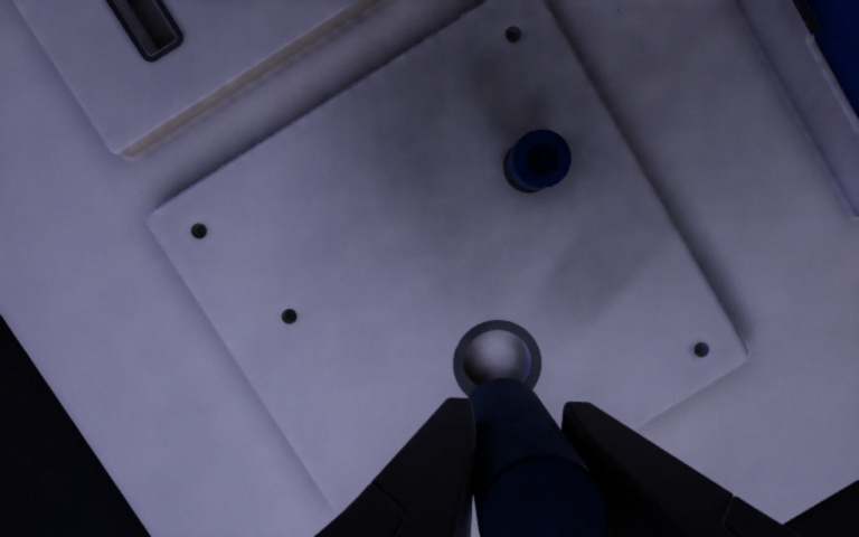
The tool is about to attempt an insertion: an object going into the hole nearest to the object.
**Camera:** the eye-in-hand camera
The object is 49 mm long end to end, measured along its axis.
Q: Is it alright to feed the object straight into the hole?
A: Not yet. Swing the object's back end 3° down in the image, pivoting on its leading end. Shift the object 3 mm right and 3 mm up in the image. Then slide it straight in.
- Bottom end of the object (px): x=503, y=417
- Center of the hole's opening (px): x=497, y=363
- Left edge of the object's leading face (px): x=462, y=417
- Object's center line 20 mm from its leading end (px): x=515, y=448
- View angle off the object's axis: 15°
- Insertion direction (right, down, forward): [-0.01, -0.07, 1.00]
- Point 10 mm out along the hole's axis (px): x=502, y=373
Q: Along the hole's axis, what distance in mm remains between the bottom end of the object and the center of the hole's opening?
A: Unclear when looking along the axis: roughly 22 to 39 mm. A side view would settle it.
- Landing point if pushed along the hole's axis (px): x=486, y=377
